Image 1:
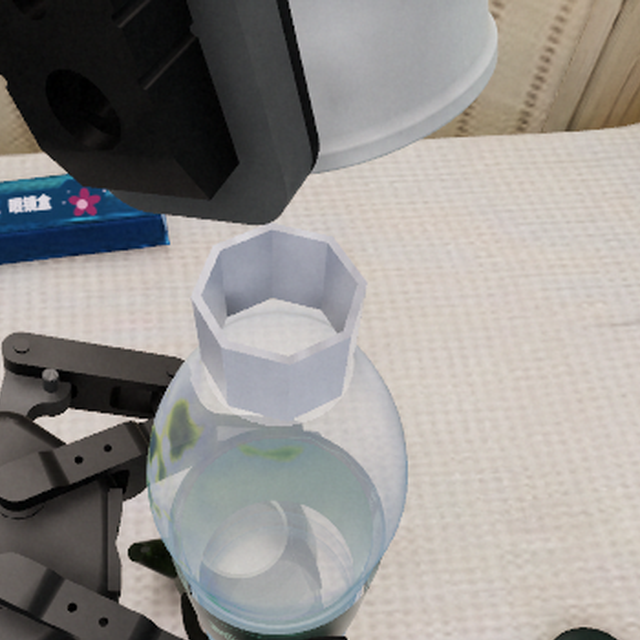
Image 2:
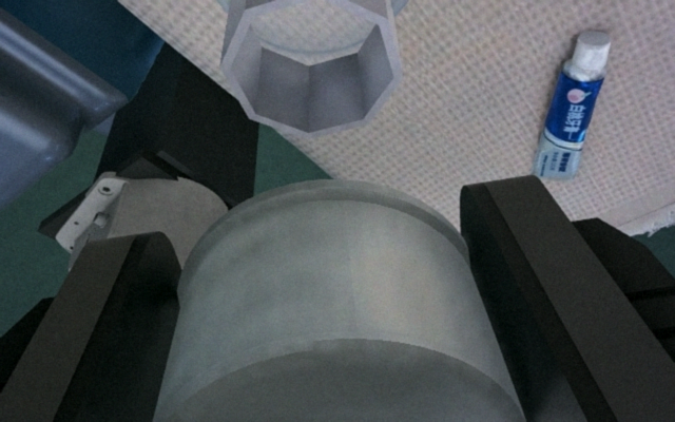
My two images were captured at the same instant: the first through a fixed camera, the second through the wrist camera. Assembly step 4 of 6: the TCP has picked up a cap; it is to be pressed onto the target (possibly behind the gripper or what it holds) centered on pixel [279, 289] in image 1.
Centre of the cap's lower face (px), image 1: (330, 82)
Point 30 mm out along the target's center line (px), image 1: (280, 122)
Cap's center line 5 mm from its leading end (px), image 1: (320, 33)
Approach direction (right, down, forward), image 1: [-0.02, 0.45, 0.89]
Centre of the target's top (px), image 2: (313, 73)
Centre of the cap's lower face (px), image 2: (330, 307)
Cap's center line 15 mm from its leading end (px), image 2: (336, 418)
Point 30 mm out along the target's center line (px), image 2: (314, 235)
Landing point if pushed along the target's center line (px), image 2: (324, 101)
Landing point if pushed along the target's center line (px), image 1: (314, 297)
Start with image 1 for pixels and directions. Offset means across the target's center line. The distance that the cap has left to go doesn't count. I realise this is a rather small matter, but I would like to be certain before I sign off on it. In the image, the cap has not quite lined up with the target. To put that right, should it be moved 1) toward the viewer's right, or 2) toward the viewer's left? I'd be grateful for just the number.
2
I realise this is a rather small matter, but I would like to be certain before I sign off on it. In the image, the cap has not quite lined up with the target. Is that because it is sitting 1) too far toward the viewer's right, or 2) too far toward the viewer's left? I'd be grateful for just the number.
1
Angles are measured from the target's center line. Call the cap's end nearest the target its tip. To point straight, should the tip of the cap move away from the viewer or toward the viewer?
away
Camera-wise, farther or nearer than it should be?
Nearer
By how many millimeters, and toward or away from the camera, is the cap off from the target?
1.4 mm toward the camera.
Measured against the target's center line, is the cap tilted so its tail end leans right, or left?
Left
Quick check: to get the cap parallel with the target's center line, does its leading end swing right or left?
Left
